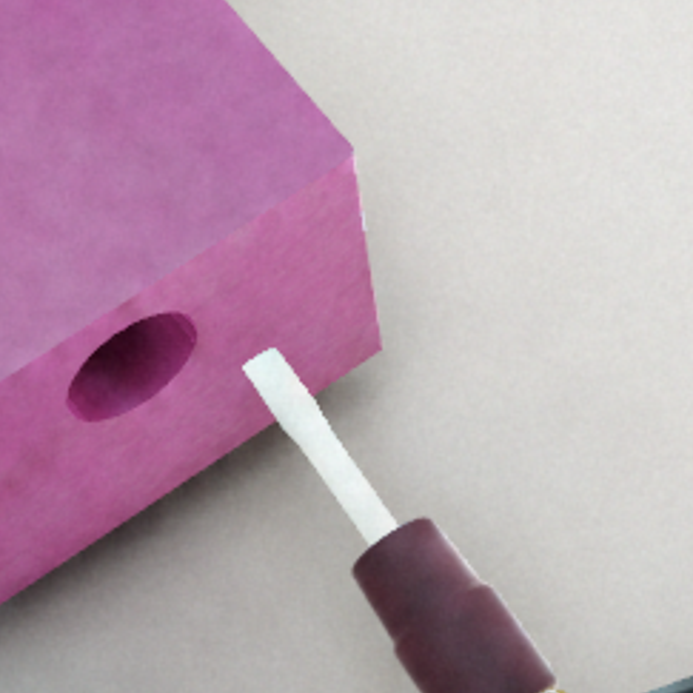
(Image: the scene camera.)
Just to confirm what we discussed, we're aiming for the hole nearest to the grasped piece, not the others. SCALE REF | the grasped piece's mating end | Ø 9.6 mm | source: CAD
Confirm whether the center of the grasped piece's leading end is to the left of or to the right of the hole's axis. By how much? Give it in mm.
Right, 10 mm
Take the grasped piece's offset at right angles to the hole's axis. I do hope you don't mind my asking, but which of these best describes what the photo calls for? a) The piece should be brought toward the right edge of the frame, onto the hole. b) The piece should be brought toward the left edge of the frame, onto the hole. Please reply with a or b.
b
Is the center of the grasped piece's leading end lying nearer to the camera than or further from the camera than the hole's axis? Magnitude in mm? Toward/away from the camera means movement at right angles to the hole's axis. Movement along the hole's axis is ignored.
Nearer, 2 mm
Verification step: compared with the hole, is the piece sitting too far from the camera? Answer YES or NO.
NO
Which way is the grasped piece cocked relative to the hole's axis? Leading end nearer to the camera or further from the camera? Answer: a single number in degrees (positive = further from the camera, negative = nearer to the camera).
-9.4
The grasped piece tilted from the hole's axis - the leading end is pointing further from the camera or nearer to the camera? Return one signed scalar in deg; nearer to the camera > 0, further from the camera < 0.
+9.4
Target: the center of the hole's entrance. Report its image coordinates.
(132, 367)
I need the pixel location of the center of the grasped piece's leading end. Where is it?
(258, 357)
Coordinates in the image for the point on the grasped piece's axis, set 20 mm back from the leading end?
(376, 525)
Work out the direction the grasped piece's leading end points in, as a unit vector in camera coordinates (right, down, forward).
[-0.57, -0.79, 0.23]
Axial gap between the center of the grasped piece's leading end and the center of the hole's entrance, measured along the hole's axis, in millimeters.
9 mm
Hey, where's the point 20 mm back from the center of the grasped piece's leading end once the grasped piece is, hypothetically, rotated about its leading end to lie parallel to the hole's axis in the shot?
(381, 509)
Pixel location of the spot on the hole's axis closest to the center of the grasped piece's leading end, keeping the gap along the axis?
(181, 430)
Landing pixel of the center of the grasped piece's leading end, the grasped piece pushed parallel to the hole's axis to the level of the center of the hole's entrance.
(208, 294)
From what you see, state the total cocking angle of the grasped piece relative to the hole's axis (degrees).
10.0 deg
